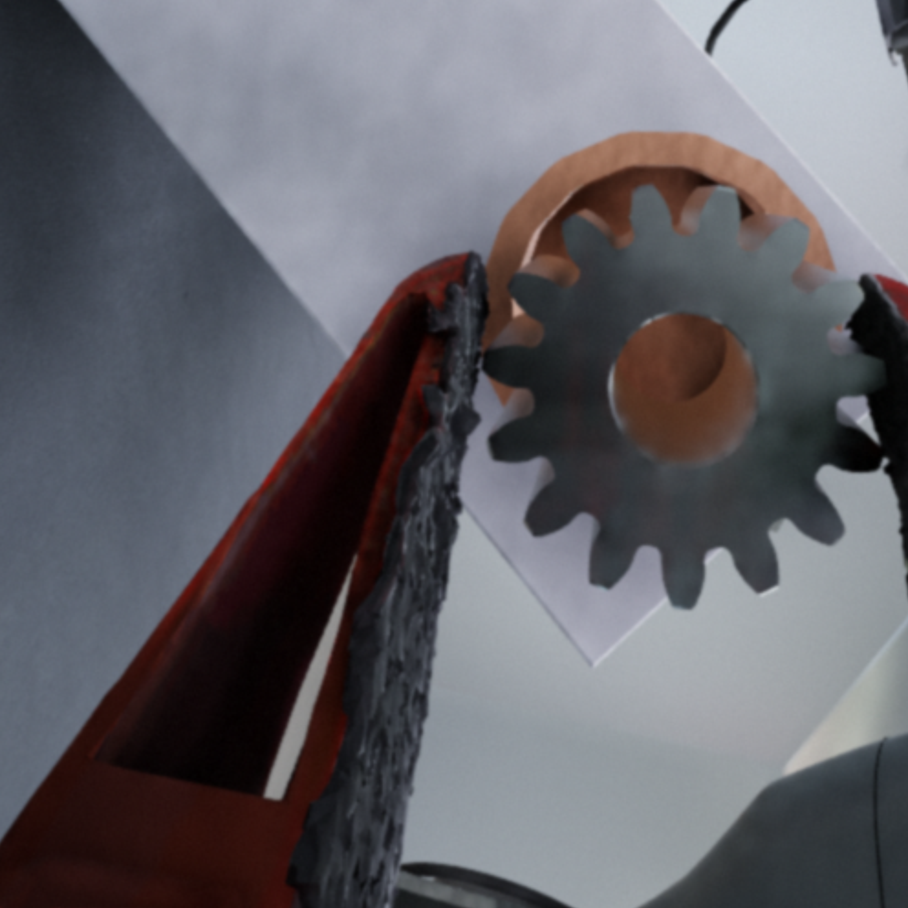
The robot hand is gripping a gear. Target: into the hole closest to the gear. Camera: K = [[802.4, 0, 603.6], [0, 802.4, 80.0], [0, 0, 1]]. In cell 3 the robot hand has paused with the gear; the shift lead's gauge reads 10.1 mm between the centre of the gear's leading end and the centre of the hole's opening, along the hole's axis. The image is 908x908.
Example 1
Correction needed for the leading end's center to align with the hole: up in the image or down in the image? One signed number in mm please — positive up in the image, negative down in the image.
2.3
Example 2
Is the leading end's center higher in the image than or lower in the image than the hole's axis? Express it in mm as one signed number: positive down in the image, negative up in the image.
2.3
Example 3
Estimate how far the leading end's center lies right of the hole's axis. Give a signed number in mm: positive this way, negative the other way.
0.7
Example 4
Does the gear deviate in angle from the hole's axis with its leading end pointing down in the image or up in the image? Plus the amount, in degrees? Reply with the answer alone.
down, 1.5°
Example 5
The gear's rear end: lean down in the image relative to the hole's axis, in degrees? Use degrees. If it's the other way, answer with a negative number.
-1.5
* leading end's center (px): (670, 343)
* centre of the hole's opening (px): (660, 312)
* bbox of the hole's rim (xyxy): [513, 164, 808, 466]
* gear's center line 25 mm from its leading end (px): (684, 388)
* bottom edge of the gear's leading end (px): (671, 512)
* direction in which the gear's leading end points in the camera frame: [0.02, 0.14, 0.99]
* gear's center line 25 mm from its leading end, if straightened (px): (686, 394)
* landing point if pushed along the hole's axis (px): (665, 329)
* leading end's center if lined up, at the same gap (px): (664, 326)
